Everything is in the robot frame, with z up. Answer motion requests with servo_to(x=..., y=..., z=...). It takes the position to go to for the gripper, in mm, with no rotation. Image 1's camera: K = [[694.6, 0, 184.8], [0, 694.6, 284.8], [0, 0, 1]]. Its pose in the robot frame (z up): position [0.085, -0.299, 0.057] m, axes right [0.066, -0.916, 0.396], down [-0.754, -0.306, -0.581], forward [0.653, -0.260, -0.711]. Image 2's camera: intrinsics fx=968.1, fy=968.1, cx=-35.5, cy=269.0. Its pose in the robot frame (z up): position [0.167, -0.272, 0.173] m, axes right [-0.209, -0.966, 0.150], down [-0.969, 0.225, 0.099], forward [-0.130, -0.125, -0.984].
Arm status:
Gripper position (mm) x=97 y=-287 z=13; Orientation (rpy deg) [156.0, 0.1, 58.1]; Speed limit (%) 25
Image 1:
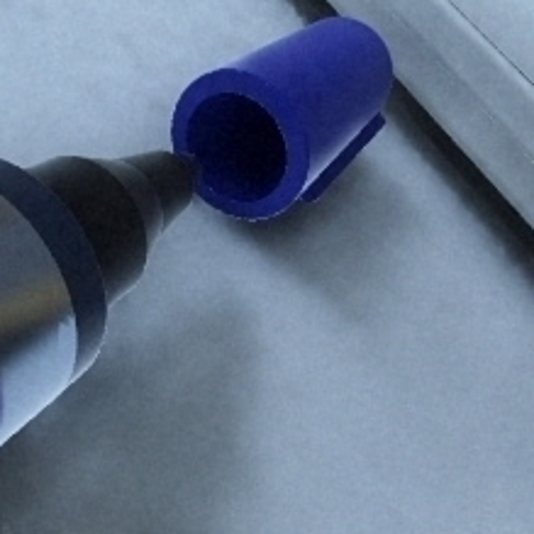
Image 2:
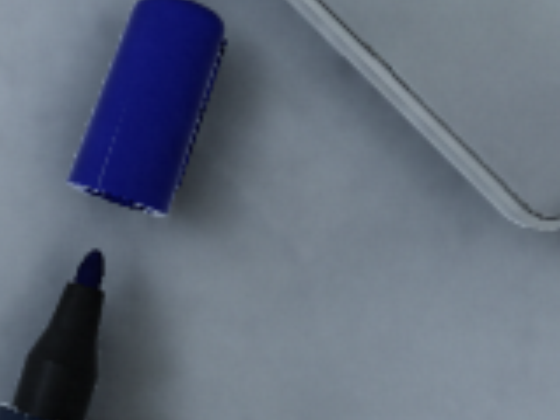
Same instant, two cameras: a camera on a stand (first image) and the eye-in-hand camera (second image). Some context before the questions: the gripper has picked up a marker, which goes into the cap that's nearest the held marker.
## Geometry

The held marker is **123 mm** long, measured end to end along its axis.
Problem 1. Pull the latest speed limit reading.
25%
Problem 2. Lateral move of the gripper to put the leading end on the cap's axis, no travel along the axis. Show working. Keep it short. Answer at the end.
Now at x=97 y=-287 z=13
Move by x=0 y=-1 z=-2
x: 97 + 0 = 97
y: -287 - 1 = -288
z: 13 - 2 = 11
Answer: servo_to(x=97, y=-288, z=11)
